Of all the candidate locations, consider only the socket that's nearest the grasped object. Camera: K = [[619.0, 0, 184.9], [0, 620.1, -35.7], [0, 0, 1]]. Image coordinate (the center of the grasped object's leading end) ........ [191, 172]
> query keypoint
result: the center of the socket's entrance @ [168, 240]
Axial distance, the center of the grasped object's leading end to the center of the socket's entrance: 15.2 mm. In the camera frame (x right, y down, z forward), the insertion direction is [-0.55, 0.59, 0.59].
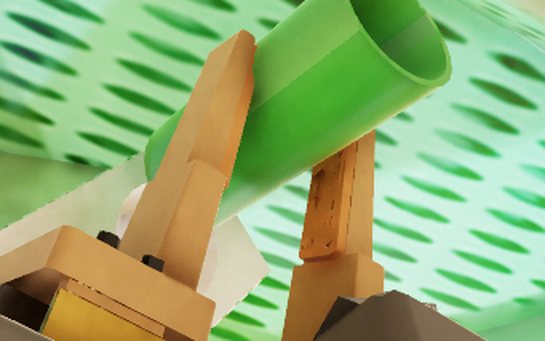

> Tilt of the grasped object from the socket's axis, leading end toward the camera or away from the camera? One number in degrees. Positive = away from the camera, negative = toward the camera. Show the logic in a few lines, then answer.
Leading end at [191, 172]
50 mm back along its center line: [313, 83]
If it were straight, that would be at [313, 87]
The difference has a component of 1.5 px away from the camera
At about 2.52 px/mm, that's 1.5 / 2.52 = 0.6 mm
Its back end leans asin(0.6 / 50) = 1° that way, so its leading end points toward the camera
Answer: -1
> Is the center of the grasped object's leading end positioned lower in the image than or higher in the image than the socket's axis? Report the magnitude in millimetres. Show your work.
Leading end at [191, 172], socket at [168, 240]
Gap along the axis ≈ 15.2 mm
Pushed straight in, it lands at [162, 193]
Its miss has a component of 43.1 px up in the image
Scale that way ≈ 3.73 px/mm
Offset = 43.1 / 3.73 = 11.6 mm
Answer: 11.6 mm higher
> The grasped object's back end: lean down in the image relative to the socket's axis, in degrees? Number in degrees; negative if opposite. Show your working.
Leading end at [191, 172]
50 mm back along its center line: [313, 83]
If it were straight, that would be at [313, 87]
The difference has a component of 3.9 px up in the image
At about 4.56 px/mm, that's 3.9 / 4.56 = 0.9 mm
Its back end leans asin(0.9 / 50) = 1° that way, so its leading end points down in the image
Answer: -1
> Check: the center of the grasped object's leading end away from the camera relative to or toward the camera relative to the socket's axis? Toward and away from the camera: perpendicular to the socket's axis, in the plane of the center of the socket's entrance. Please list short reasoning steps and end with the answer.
Leading end at [191, 172], socket at [168, 240]
Gap along the axis ≈ 15.2 mm
Pushed straight in, it lands at [162, 193]
Its miss has a component of 17.4 px away from the camera
Scale that way ≈ 2.86 px/mm
Offset = 17.4 / 2.86 = 6.1 mm
Answer: Away
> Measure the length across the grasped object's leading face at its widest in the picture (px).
115
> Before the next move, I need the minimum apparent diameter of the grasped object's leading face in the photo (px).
82
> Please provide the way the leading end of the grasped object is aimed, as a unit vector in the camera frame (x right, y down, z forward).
[-0.55, 0.60, 0.58]
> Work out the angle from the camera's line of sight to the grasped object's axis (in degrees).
43
